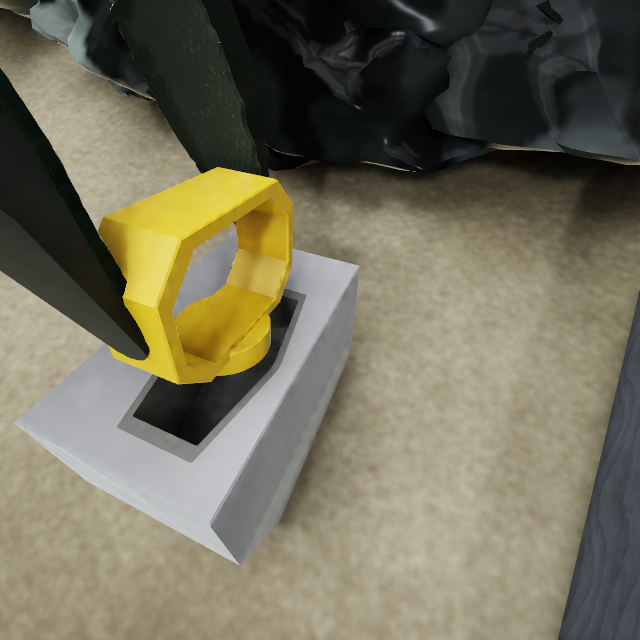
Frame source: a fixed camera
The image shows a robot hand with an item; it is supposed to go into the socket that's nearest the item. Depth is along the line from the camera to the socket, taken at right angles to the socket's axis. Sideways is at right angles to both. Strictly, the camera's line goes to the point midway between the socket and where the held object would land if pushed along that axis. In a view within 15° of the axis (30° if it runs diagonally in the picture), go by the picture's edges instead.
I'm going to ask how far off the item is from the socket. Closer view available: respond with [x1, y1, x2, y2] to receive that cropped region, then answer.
[0, 200, 380, 580]
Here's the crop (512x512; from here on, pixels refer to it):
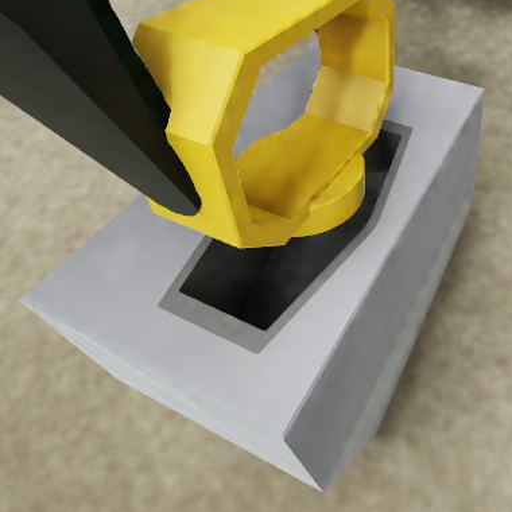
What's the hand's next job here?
Tilt the item's rear end 5° left and 4° toward the camera, pivoting on its leading end. Then slide it straight in.
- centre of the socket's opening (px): (307, 201)
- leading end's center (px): (303, 191)
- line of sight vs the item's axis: 47°
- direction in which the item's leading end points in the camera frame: [-0.06, 0.76, 0.64]
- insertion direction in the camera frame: [-0.01, 0.70, 0.71]
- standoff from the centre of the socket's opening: 3.6 mm
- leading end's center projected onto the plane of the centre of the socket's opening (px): (307, 202)
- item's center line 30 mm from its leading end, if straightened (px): (267, 60)
